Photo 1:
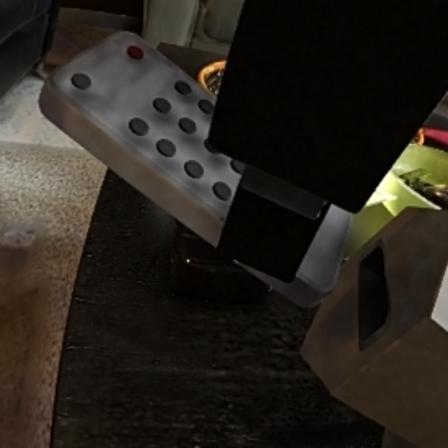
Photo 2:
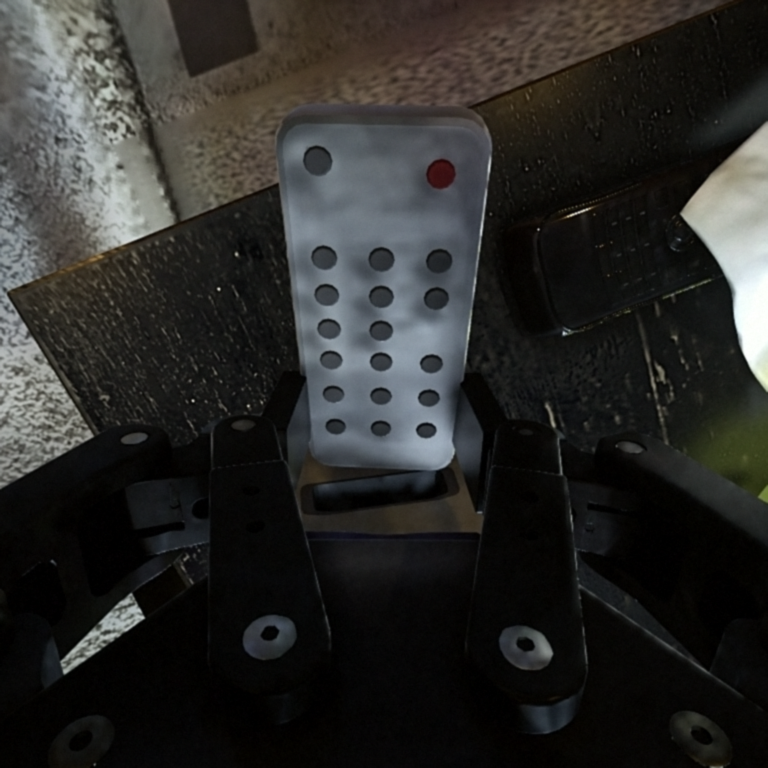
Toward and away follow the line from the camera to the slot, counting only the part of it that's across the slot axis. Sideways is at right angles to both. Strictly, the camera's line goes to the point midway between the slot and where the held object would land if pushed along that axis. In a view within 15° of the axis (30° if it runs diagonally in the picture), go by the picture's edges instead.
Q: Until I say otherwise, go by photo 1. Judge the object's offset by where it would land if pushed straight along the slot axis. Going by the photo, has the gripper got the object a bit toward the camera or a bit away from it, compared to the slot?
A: A bit away from the camera, 1 mm.
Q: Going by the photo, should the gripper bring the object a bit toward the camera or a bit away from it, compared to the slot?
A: A bit toward the camera, 1 mm.
